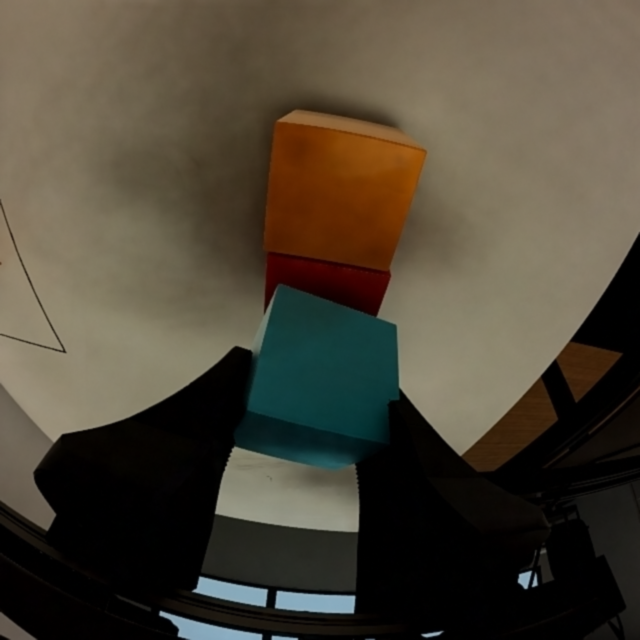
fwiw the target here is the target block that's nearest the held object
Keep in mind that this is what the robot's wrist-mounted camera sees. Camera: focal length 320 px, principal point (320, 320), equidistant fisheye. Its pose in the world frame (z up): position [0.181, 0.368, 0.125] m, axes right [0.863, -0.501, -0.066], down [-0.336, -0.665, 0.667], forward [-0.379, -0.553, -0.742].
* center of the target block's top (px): (320, 312)
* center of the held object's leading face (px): (316, 337)
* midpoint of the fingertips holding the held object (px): (306, 385)
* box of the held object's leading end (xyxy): [250, 281, 397, 376]
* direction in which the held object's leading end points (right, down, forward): [0.11, -0.78, 0.62]
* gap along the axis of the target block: 0.58 cm
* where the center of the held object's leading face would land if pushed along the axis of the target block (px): (318, 326)
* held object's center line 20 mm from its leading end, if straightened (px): (312, 383)
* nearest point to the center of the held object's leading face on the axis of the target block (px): (319, 324)
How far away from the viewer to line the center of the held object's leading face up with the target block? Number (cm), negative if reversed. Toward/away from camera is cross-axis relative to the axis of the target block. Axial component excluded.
-0.63
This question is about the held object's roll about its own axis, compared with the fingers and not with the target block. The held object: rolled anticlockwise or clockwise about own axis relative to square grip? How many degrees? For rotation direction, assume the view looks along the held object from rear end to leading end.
clockwise, 10 deg
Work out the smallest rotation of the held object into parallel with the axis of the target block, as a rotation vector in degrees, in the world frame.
[-7, 7, 0]
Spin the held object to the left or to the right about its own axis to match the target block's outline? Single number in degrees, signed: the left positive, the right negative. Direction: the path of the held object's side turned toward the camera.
14
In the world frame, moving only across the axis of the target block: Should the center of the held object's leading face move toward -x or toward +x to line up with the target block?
+x
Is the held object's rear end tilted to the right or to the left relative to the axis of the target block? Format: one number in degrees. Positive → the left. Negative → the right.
2
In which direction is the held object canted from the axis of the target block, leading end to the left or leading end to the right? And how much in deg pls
right, 2 deg
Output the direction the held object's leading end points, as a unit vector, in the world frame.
[0.12, 0.12, -0.99]
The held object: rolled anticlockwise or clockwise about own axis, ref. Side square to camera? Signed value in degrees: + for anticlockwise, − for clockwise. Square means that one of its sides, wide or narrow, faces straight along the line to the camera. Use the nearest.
-17
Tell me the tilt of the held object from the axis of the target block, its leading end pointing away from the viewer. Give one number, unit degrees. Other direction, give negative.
-10
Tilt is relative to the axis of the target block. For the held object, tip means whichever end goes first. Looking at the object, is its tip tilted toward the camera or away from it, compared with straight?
toward
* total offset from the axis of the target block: 0.63 cm
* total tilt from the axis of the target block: 10 deg
